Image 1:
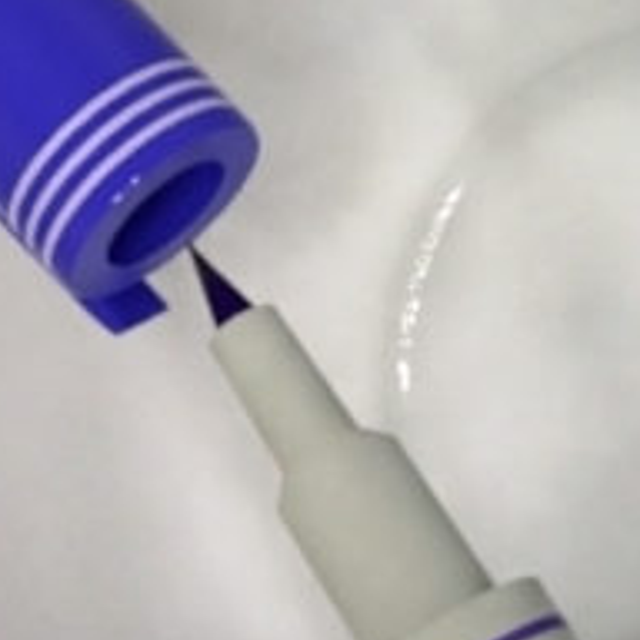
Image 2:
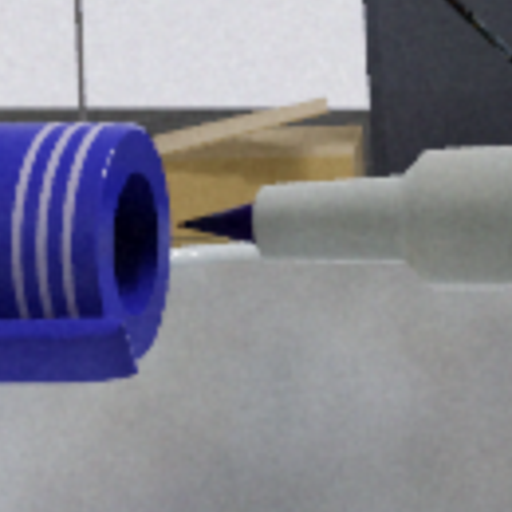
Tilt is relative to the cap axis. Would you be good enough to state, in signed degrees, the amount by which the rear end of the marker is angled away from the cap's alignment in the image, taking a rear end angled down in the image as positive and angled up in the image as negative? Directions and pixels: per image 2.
-2°
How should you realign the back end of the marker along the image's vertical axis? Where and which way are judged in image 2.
Tilt it down
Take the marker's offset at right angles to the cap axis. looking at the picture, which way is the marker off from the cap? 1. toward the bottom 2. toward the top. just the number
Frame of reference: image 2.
2
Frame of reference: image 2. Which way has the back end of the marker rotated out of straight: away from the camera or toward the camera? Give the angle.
Toward the camera, 8°
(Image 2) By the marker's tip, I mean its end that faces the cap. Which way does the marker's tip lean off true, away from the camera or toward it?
Away
